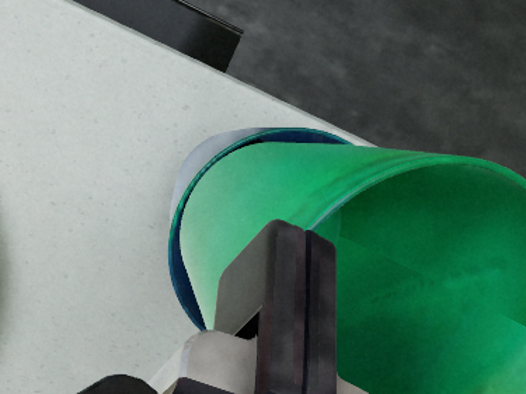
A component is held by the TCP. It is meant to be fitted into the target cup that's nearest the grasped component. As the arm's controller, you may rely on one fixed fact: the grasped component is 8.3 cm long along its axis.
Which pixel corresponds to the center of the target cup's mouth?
[289, 248]
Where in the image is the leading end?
[263, 228]
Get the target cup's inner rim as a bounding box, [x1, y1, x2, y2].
[172, 132, 398, 356]
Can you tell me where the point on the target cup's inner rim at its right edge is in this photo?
[398, 240]
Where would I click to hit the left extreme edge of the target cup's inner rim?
[172, 256]
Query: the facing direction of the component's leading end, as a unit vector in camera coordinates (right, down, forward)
[-0.38, -0.27, 0.88]
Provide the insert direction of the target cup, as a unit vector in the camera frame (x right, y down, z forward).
[-0.23, -0.24, 0.94]
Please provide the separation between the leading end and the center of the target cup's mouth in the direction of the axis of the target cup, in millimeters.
21.7
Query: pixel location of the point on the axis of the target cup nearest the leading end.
[308, 269]
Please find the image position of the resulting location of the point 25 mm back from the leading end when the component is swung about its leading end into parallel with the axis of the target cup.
[286, 253]
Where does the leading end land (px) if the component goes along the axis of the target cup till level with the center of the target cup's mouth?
[246, 209]
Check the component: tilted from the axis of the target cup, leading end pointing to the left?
Yes
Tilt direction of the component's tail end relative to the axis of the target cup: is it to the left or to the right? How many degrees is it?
9° right
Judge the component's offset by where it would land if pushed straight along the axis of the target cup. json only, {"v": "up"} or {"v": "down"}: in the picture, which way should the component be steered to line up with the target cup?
{"v": "down"}
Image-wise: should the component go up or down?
Down
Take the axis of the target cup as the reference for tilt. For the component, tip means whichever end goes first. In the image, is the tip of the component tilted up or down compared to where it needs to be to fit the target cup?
up
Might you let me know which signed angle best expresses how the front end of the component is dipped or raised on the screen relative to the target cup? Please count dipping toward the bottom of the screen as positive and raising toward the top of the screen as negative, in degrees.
-2°
